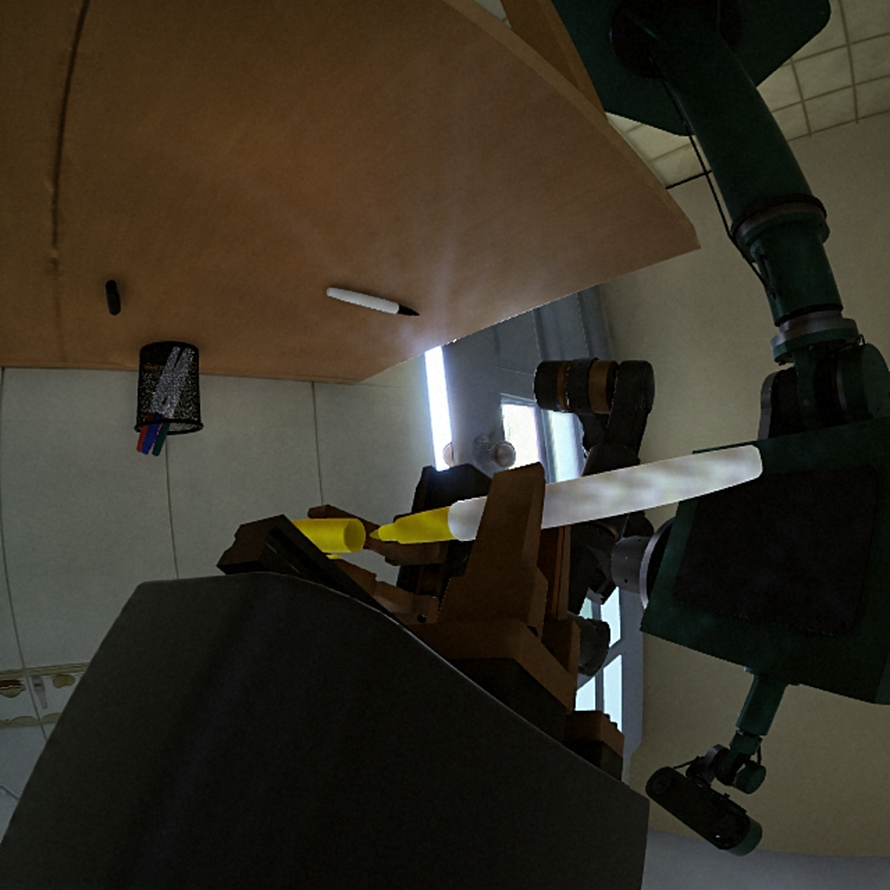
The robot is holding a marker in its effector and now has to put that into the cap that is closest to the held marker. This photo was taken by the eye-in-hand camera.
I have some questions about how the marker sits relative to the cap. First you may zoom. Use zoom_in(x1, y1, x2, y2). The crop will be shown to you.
zoom_in(260, 420, 460, 620)
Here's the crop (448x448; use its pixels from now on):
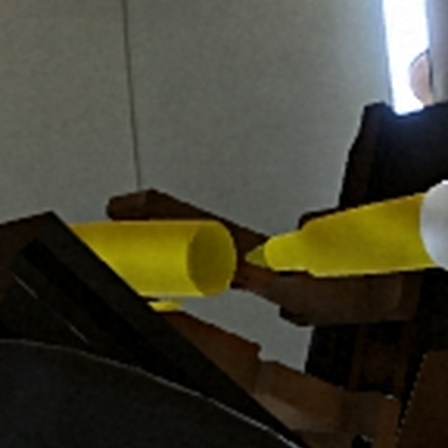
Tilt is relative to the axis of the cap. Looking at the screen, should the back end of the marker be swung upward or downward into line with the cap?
downward
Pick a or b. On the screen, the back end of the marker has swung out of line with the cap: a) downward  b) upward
b
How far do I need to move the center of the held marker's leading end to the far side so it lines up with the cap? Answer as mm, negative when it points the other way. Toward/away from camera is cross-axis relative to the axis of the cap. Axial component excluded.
9
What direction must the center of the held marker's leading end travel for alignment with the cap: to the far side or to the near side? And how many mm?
9 mm to the far side
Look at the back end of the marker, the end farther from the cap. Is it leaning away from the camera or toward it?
Toward it
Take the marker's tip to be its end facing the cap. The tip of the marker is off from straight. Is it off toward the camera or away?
away
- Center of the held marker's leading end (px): [247, 258]
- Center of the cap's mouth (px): [211, 258]
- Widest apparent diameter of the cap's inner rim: 67 px
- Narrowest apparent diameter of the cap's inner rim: 44 px
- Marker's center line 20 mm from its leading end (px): [348, 243]
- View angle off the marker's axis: 48°
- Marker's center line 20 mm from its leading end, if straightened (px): [354, 256]
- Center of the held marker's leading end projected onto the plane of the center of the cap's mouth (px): [176, 258]
